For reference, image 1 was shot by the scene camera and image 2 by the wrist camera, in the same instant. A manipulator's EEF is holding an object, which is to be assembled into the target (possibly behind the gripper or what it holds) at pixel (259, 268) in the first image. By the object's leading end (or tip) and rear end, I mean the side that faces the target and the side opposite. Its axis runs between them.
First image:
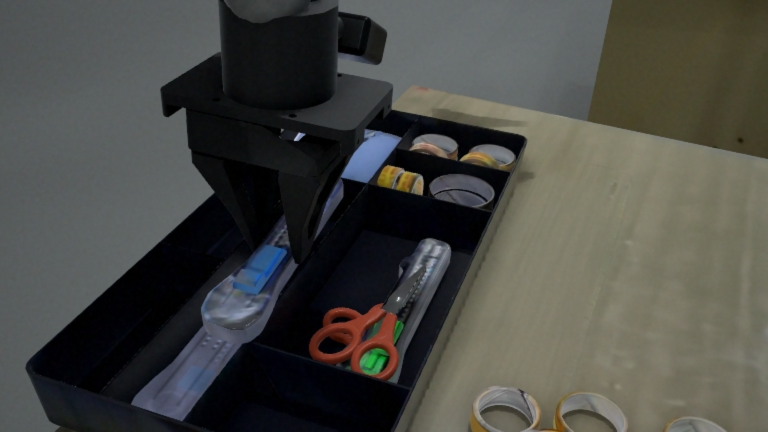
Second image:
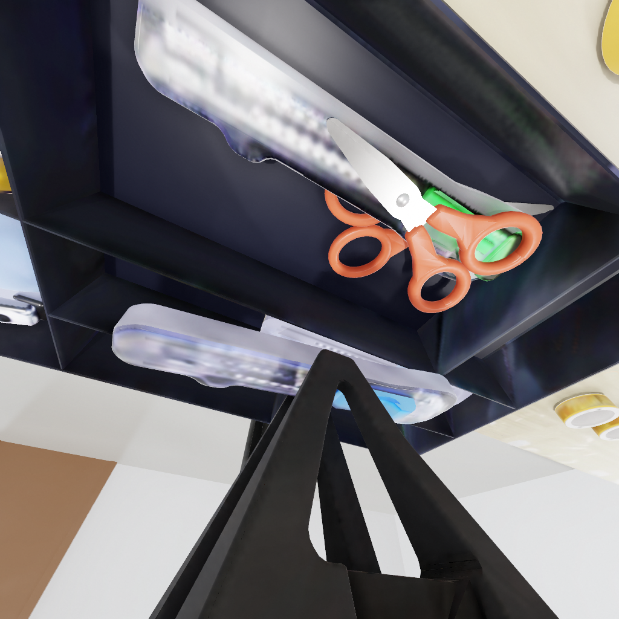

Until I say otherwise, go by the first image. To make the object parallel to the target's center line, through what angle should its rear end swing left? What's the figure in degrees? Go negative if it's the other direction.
-2
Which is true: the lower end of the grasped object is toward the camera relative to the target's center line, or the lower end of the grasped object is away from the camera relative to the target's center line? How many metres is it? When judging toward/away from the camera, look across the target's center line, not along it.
Away, 0.0026 m
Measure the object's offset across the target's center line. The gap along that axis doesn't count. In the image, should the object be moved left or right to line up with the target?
Left
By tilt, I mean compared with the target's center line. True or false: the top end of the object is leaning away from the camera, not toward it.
False
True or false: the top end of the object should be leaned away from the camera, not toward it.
True
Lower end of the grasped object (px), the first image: [278, 252]
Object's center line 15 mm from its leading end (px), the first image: [277, 232]
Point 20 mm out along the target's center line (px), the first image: [258, 240]
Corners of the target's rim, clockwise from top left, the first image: [309, 170], [366, 183], [181, 422], [99, 395]
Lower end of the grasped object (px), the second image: [312, 370]
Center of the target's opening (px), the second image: [318, 369]
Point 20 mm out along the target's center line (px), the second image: [318, 407]
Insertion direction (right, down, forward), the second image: [0.03, -0.64, 0.77]
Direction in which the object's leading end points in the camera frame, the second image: [-0.07, -0.66, 0.75]
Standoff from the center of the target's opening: 0.0090 m
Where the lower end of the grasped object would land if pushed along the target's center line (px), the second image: [313, 354]
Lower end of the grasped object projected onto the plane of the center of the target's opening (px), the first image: [278, 265]
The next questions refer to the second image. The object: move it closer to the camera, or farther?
Farther
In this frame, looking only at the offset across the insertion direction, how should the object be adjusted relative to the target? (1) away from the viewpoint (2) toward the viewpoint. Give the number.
1
